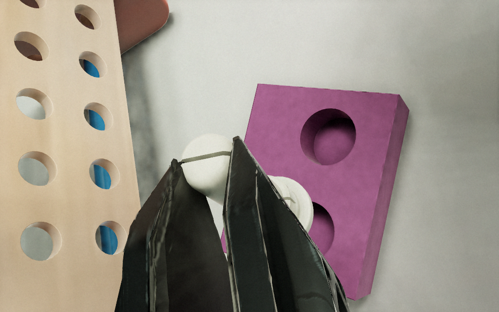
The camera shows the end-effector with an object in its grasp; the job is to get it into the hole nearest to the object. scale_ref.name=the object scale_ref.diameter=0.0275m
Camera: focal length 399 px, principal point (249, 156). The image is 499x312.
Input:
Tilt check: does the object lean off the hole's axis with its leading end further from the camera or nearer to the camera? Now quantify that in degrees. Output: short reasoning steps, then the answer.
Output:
Leading end at (278, 215)
50 mm back along its center line: (217, 168)
If it were straight, that would be at (195, 206)
The difference has a component of 15.9 px nearer to the camera
At about 2.98 px/mm, that's 15.9 / 2.98 = 5.3 mm
Its tail end leans asin(5.3 / 50) = 6° that way, so its leading end points further from the camera
Answer: 6 deg further

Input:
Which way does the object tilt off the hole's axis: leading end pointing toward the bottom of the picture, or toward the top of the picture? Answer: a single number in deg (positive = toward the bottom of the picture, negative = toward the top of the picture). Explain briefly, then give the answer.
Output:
Leading end at (278, 215)
50 mm back along its center line: (217, 168)
If it were straight, that would be at (195, 206)
The difference has a component of 38.7 px toward the top of the picture
At about 3.72 px/mm, that's 38.7 / 3.72 = 10.4 mm
Its tail end leans asin(10.4 / 50) = 12° that way, so its leading end points toward the bottom of the picture
Answer: 12

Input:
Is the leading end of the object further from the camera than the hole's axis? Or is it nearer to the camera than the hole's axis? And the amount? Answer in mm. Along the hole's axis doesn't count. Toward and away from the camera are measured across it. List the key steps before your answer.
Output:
Leading end at (278, 215), hole at (305, 230)
Gap along the axis ≈ 62.3 mm
Pushed straight in, it lands at (334, 221)
Its miss has a component of 27.7 px nearer to the camera
Scale that way ≈ 1.85 px/mm
Offset = 27.7 / 1.85 = 15.0 mm
Answer: 15.0 mm nearer

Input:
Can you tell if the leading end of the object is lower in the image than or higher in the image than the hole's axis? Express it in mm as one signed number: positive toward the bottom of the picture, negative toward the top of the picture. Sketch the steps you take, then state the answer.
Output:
Leading end at (278, 215), hole at (305, 230)
Gap along the axis ≈ 62.3 mm
Pushed straight in, it lands at (334, 221)
Its miss has a component of 11.0 px toward the top of the picture
Scale that way ≈ 1.97 px/mm
Offset = 11.0 / 1.97 = 5.6 mm
Answer: -5.6

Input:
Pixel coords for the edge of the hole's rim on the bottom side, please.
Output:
(304, 260)

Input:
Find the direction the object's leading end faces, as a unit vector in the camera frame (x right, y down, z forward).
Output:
[0.39, 0.38, 0.84]
